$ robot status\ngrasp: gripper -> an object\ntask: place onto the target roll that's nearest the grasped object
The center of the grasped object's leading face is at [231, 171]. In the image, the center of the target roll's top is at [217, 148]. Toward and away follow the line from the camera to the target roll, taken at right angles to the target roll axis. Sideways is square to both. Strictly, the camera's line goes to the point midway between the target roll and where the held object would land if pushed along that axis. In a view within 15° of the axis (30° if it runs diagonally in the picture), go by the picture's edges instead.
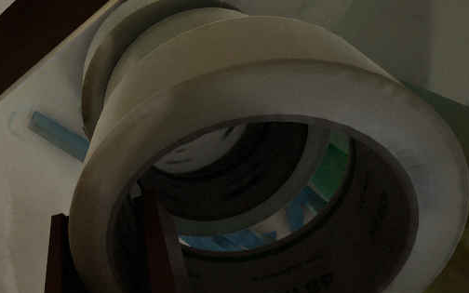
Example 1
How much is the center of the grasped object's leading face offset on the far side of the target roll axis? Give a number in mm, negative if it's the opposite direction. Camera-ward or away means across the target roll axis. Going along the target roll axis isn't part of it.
-9.1
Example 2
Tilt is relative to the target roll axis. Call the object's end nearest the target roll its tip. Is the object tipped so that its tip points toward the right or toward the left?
Its tip points toward the right.
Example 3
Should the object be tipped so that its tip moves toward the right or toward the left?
Its tip should move toward the left.
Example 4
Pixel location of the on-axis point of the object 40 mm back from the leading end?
[247, 239]
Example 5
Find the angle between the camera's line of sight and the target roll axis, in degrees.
30°
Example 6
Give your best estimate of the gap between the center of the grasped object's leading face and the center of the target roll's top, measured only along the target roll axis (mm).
36.5 mm
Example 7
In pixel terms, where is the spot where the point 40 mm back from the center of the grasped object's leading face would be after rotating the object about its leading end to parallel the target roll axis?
[268, 235]
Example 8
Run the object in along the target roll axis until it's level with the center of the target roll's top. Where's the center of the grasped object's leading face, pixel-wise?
[209, 133]
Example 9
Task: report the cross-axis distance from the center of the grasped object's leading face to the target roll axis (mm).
9.1 mm
